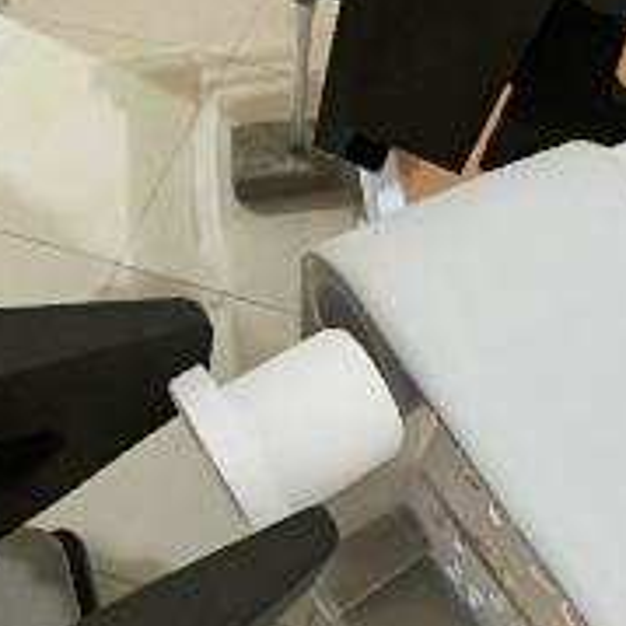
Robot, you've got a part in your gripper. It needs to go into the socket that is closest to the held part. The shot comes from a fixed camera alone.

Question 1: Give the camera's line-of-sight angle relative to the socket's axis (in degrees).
75°
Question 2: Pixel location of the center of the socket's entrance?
(351, 343)
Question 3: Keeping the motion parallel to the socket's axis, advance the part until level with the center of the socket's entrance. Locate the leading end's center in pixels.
(391, 373)
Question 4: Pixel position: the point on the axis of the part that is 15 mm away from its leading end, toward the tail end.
(227, 472)
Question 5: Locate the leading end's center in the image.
(368, 387)
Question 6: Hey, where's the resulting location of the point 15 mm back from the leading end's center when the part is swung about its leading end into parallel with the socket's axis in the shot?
(227, 472)
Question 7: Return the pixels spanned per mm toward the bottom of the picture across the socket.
9.9
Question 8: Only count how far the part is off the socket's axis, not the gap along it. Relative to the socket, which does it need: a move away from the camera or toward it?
away
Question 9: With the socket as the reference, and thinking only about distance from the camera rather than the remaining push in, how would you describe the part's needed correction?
Further from the camera
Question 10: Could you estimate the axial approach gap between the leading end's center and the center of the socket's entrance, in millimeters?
3 mm
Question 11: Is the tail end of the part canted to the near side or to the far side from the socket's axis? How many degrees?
Far side, 1°
